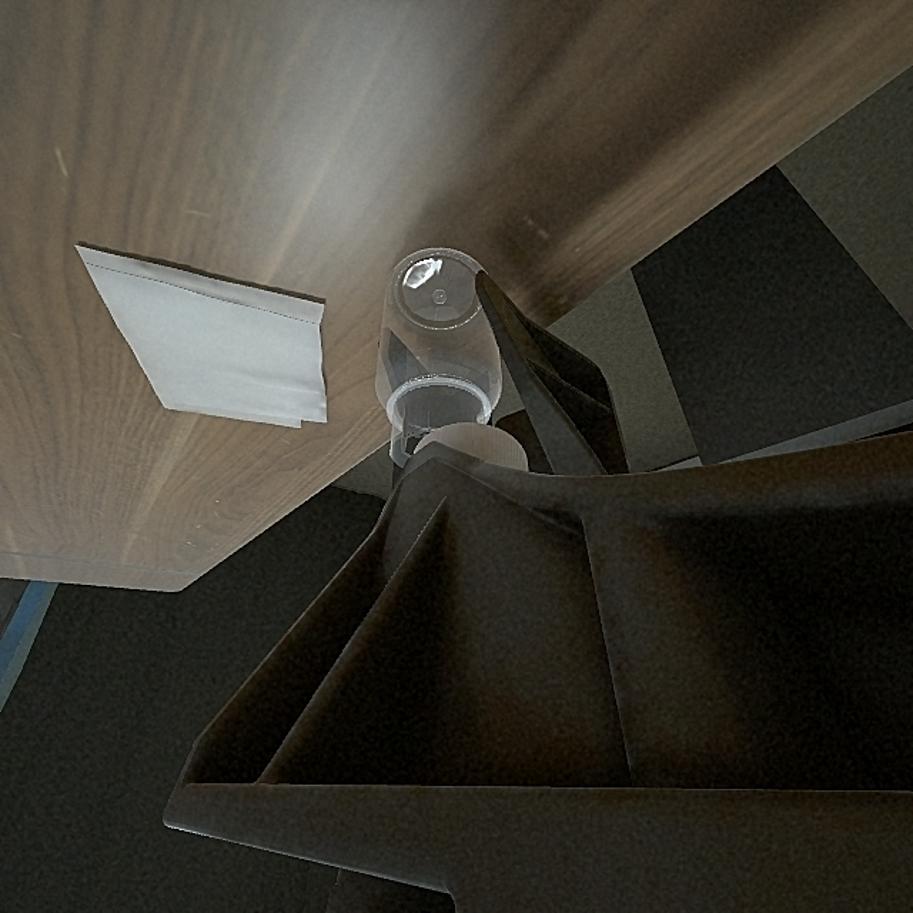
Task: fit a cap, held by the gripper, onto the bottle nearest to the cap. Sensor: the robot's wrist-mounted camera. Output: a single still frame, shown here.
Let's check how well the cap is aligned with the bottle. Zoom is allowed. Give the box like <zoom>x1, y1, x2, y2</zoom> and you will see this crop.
<zoom>340, 310, 580, 550</zoom>
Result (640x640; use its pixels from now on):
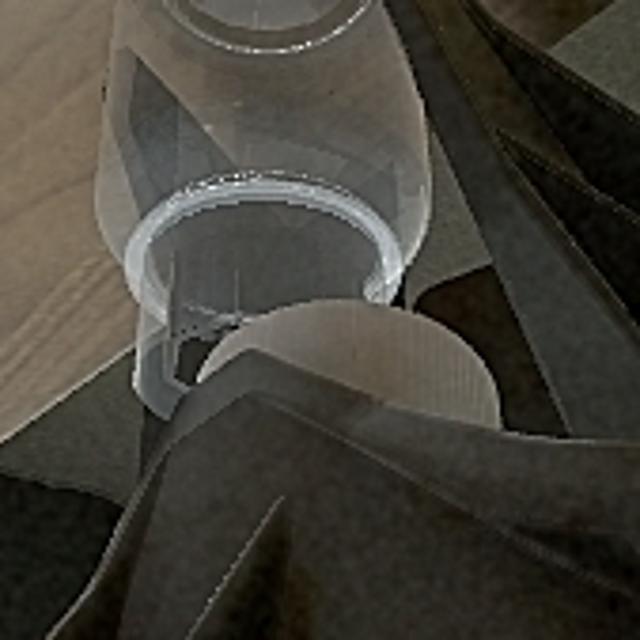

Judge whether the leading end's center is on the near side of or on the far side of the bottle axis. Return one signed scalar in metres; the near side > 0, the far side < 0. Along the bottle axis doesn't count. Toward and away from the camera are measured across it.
0.0005

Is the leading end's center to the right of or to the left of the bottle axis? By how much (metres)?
0.0100 m right

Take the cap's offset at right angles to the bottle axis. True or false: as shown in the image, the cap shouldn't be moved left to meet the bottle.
False

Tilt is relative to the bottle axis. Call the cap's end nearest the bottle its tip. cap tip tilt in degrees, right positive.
4

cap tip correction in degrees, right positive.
-4

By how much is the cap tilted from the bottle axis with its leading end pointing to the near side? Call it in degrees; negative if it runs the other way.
-16

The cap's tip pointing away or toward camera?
away
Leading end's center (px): [345, 416]
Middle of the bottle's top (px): [263, 368]
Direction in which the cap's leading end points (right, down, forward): [0.06, -0.70, 0.71]
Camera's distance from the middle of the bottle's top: 12.7 cm
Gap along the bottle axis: 0.0071 m
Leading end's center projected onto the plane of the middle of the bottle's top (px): [343, 365]
